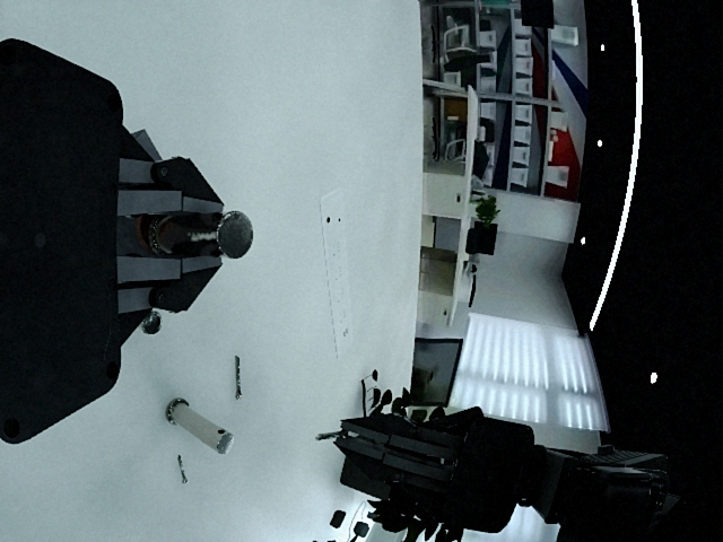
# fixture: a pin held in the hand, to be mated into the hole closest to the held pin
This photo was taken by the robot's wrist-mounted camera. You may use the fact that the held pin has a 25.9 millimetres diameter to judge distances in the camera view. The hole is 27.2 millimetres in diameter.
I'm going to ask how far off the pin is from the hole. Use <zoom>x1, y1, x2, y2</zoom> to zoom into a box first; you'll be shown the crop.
<zoom>100, 100, 290, 290</zoom>
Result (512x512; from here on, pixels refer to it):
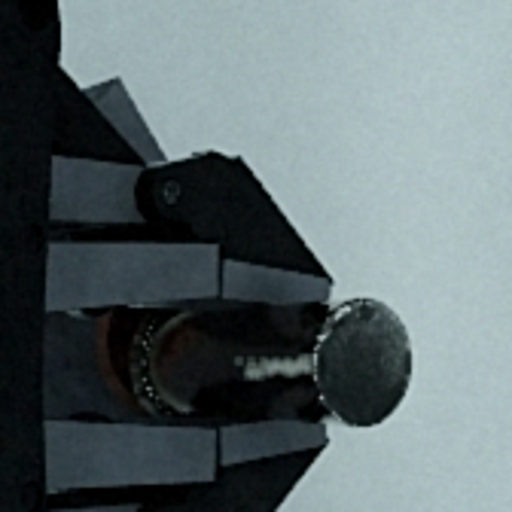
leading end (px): (180, 361)
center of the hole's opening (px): (162, 335)
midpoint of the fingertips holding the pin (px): (266, 361)
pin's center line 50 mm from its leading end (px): (311, 362)
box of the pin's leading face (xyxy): [126, 299, 231, 423]
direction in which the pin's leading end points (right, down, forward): [-0.87, -0.09, 0.48]
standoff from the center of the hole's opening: 3.6 mm
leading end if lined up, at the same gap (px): (170, 337)
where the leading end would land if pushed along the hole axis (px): (172, 360)

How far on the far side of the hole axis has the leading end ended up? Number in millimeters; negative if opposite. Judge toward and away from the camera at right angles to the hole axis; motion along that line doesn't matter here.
3.5

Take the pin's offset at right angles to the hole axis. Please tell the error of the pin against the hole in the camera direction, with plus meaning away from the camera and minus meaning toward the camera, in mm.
+3.5 mm

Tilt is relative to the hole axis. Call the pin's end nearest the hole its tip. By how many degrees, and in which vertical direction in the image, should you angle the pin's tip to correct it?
4° up

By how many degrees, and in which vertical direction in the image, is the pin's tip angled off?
4° down

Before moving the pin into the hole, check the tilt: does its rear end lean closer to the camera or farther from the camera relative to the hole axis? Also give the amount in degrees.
closer, 7°

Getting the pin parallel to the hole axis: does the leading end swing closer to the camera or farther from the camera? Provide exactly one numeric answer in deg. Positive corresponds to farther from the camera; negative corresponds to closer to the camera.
-7

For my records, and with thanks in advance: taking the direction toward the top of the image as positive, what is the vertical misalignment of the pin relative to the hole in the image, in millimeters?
-4.7 mm
